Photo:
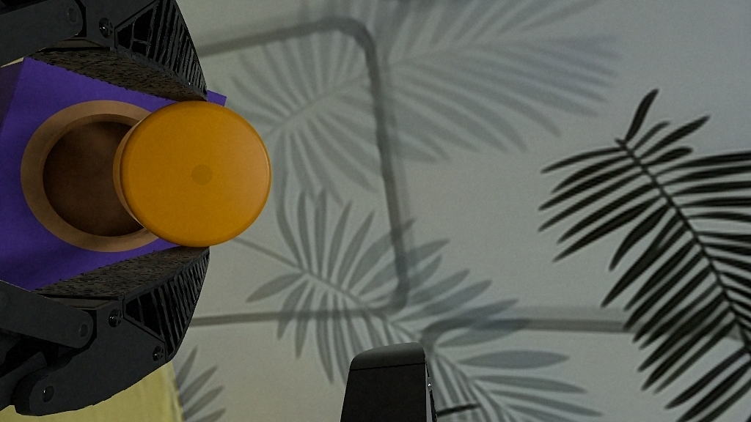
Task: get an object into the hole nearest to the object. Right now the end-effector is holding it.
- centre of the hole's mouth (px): [112, 176]
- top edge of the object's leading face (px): [183, 110]
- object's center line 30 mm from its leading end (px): [198, 174]
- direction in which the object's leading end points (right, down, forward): [-0.52, -0.07, 0.85]
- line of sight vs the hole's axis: 3.9°

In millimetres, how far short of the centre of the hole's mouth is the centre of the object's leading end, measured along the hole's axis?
Can't tell exactly when looking along the axis: probably 12 to 39 mm. A side view would help.
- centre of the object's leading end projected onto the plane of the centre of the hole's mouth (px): [174, 177]
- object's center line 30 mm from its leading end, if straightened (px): [194, 168]

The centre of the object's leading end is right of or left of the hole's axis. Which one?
right

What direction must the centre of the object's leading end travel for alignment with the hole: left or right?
left

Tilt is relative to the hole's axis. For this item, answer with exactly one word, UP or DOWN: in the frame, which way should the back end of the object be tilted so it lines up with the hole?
UP

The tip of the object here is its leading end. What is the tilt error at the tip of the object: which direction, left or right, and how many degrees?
Left, 2.4°

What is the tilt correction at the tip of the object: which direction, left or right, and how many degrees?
Right, 2.4°
